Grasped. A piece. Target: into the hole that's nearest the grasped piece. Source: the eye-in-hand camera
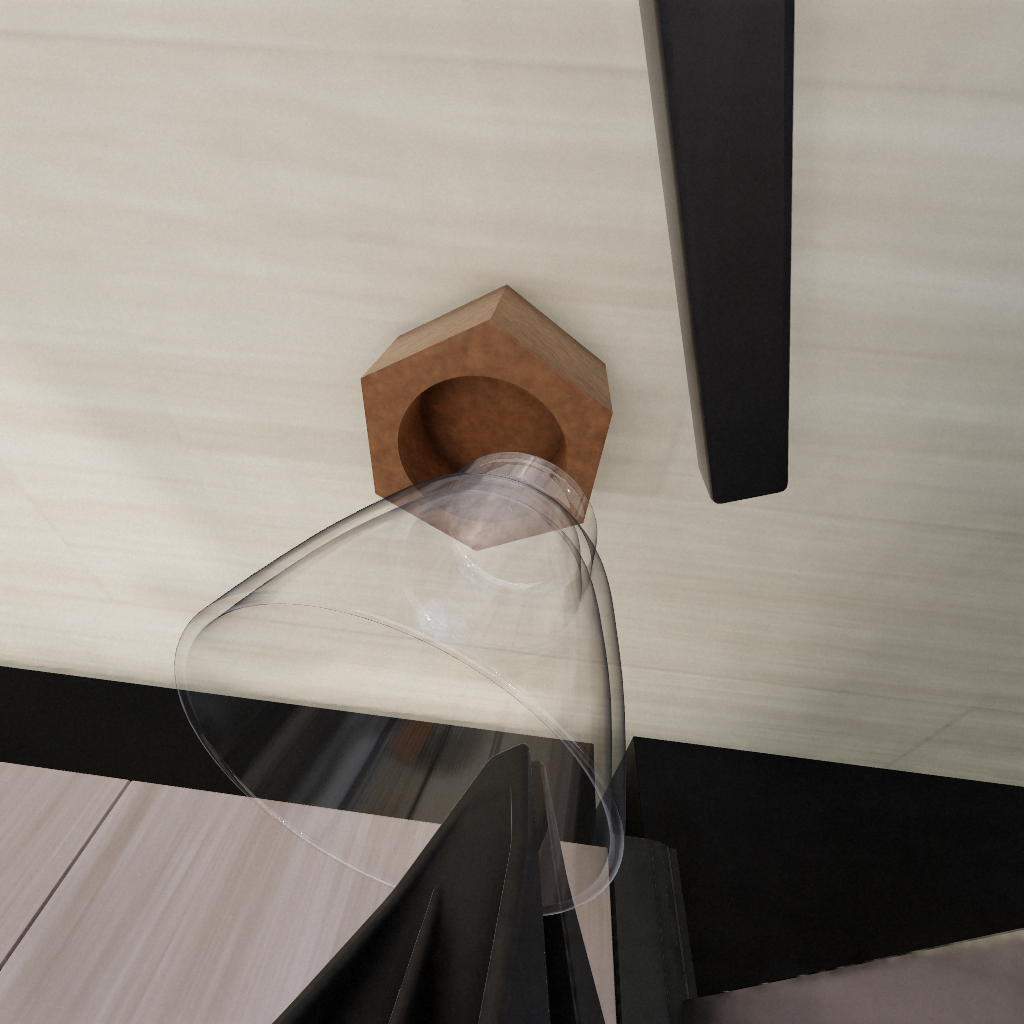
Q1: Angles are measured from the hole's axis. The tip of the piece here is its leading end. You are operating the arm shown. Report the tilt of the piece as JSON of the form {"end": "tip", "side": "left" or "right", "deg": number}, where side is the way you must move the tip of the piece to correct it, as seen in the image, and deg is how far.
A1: {"end": "tip", "side": "left", "deg": 11.6}

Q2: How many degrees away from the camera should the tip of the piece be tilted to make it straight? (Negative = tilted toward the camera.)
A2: -8.2°

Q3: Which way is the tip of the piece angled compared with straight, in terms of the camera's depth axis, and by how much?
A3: Away from the camera, 8.2°

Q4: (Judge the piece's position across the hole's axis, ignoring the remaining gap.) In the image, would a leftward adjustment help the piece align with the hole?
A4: Yes

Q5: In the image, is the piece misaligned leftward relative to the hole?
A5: No
